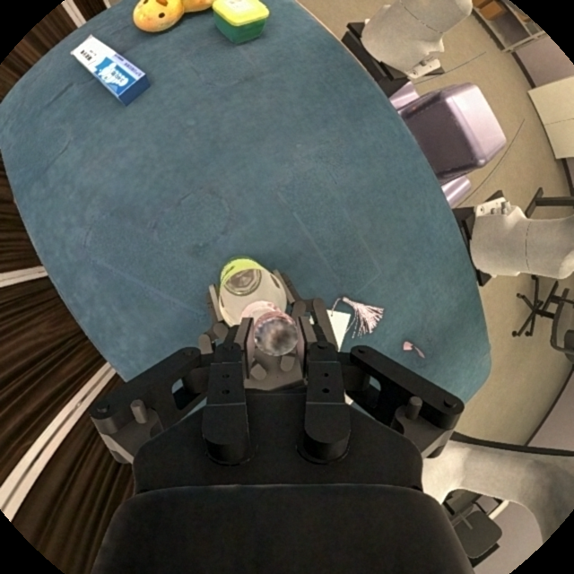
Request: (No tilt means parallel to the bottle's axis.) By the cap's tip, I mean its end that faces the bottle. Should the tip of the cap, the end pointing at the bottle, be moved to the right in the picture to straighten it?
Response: No
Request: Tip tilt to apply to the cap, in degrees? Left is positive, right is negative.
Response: +10°
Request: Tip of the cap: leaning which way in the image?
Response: Right
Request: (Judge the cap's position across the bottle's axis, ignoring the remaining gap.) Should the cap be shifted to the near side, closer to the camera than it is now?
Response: Yes
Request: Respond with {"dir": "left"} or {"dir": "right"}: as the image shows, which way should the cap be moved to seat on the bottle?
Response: {"dir": "left"}
